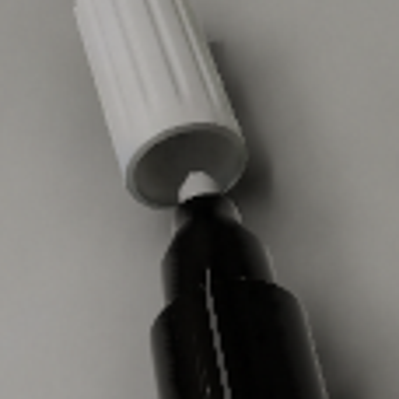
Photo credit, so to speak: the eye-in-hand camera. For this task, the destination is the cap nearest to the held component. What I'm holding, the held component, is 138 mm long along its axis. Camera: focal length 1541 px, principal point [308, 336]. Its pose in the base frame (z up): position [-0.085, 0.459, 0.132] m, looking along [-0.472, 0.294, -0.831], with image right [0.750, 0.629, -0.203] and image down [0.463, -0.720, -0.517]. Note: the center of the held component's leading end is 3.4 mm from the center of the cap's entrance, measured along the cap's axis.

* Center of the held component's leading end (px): [196, 174]
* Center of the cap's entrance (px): [187, 169]
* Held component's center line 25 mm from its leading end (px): [234, 361]
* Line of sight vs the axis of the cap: 48.9°
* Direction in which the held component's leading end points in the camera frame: [-0.19, -0.76, 0.62]
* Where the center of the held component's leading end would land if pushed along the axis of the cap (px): [188, 151]
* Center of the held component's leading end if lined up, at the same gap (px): [195, 192]
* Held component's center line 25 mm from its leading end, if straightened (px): [262, 366]
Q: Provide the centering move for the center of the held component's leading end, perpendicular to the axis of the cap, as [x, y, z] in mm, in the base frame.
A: [-0.5, -0.7, -2.6]
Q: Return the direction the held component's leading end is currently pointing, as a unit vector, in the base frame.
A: [-0.79, 0.61, -0.08]
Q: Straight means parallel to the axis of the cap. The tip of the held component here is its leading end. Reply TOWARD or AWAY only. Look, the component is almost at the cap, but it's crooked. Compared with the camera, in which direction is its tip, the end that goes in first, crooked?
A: AWAY
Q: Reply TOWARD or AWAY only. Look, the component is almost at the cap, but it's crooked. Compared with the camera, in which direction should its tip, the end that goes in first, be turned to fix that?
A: TOWARD
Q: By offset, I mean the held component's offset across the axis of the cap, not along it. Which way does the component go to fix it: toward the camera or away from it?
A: Away from the camera, 2.6 mm.
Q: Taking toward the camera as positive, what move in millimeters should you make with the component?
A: -2.6 mm
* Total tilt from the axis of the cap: 7.0°
